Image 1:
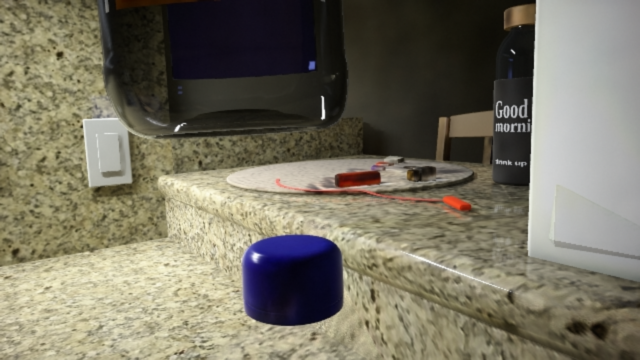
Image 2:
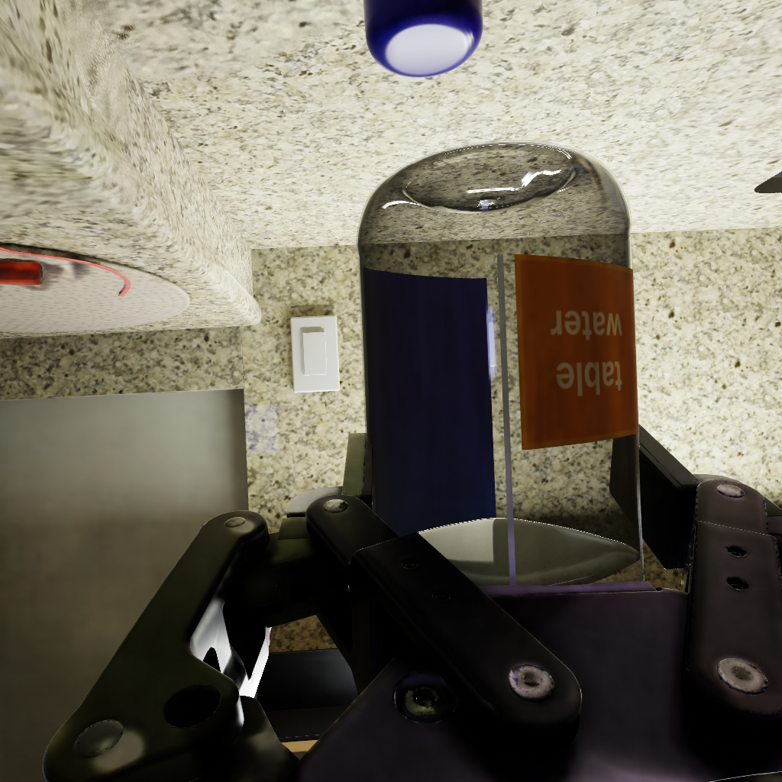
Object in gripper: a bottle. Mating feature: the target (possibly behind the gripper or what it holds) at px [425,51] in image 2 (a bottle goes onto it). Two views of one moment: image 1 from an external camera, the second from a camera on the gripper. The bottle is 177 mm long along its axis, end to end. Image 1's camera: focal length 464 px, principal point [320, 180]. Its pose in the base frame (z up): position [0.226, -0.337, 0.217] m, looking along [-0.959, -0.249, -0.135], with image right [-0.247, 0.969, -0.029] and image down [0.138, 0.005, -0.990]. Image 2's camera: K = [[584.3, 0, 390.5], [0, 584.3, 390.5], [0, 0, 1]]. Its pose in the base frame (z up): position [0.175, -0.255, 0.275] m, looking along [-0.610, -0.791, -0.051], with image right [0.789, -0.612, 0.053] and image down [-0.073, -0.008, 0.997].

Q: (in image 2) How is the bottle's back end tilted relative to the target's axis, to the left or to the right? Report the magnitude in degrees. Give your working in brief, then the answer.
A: Leading end at [486, 178]
50 mm back along its center line: [493, 369]
If it were straight, that would be at [498, 368]
The difference has a component of 4.4 px to the left
At about 3.9 px/mm, that's 4.4 / 3.9 = 1.1 mm
Its back end leans asin(1.1 / 50) = 1° that way, so its leading end points to the right
So: Left, 1°

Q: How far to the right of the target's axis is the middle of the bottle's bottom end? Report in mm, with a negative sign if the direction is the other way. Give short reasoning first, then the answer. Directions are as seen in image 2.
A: Leading end at [486, 178], target at [425, 51]
Gap along the axis ≈ 33.9 mm
Pushed straight on, it lands at [479, 53]
Its miss has a component of 53.9 px to the right
Scale that way ≈ 3.85 px/mm
Offset = 53.9 / 3.85 = 14.0 mm
So: 14.0

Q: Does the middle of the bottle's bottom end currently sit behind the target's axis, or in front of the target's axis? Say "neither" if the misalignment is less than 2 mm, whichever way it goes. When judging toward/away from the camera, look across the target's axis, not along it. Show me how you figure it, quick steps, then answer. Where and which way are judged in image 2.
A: Image 2: leading end at [486, 178], target at [425, 51]
Image 1: leading end at [240, 133], target at [291, 243]
Let g be the gap along the axis, d the offset away from image 2's camera, and s the offset to the right in image 2
s ≈ 14.0 mm
In image 2 it looks 30.3 mm out along the axis: 0.84 g + 0.54 d - 0.03 s = 30.3
In image 1 it looks -13.1 mm across the axis (right is positive): -0.67 d - 0.74 s = -13.1
Solving: g = 33.9 mm, d = 4.1 mm
So: Behind

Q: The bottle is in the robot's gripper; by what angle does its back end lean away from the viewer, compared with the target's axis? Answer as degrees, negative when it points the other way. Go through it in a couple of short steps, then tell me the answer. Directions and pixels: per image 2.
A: If it were straight, the bottle would be seen about 68° from end-on
It's seen about 72° from end-on
Its back end leans 72 - 68 = 4° away from the viewer, so its leading end points toward the viewer
So: 4

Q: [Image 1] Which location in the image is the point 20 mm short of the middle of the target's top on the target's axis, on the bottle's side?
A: [289, 178]

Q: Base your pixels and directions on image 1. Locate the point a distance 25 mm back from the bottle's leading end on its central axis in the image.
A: [233, 42]

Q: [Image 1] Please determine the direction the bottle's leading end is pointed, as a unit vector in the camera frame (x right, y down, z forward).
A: [0.06, 1.00, 0.07]

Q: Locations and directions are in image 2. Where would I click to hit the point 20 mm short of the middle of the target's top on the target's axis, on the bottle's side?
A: [429, 126]

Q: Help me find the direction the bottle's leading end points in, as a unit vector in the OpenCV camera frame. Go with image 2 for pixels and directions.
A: [-0.04, -1.00, -0.02]

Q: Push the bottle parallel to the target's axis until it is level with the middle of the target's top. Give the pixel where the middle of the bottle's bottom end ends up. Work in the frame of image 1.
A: [246, 251]

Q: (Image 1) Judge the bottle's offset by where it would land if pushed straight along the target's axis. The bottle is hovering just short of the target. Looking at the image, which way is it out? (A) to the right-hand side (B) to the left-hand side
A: B

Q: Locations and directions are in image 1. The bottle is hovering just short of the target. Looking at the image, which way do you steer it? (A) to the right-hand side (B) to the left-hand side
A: A
